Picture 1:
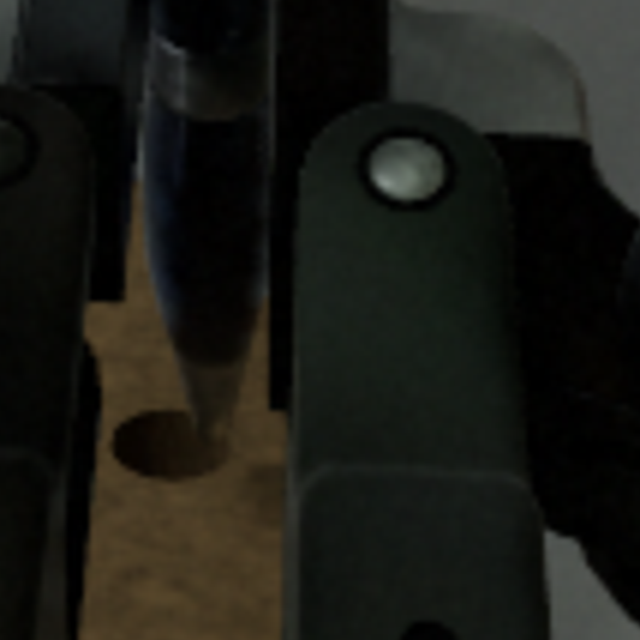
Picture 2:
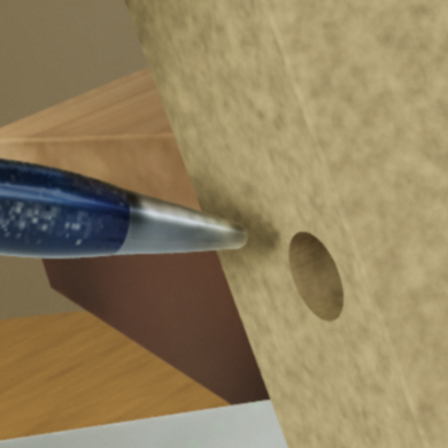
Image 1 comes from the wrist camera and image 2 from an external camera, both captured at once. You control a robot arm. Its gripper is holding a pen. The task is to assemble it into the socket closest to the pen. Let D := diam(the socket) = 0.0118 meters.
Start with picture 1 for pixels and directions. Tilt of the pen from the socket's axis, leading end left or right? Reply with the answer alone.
Right

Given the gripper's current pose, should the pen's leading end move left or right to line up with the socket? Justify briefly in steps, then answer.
Leading end at [212, 434], socket at [171, 444]
Gap along the axis ≈ 6.1 mm
Pushed straight in, it lands at [209, 492]
Its miss has a component of 41.0 px right
Scale that way ≈ 10.46 px/mm
Offset = 41.0 / 10.46 = 3.9 mm
So: Left

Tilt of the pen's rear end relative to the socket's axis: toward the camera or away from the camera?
Toward

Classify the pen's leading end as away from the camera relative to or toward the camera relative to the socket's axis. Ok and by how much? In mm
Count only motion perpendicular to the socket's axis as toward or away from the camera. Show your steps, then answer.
Picture 1: leading end at [212, 434], socket at [171, 444]
Picture 2: leading end at [243, 236], socket at [315, 276]
Let g be the gap along the axis, d the offset away from picture 1's camera, and s the offset to the right in picture 1
s ≈ 3.9 mm
In picture 1 it looks 1.1 mm out along the axis: 0.84 g + 0.55 d - 0.01 s = 1.1
In picture 2 it looks -7.9 mm across the axis (down is positive): 0.98 d - 0.18 s = -7.9
Solving: g = 6.2 mm, d = -7.3 mm
So: Toward, 7.3 mm
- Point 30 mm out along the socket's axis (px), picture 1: [186, 159]
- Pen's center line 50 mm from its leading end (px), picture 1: [209, 80]
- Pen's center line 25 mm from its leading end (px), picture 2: [68, 215]
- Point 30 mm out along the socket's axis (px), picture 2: [113, 357]
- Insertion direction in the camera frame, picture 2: [0.82, -0.34, 0.46]
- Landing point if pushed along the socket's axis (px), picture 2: [283, 221]

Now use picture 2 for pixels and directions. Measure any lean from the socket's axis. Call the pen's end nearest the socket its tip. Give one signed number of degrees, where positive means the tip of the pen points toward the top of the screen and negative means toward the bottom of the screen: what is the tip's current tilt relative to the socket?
-24

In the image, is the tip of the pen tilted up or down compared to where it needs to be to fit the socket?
down
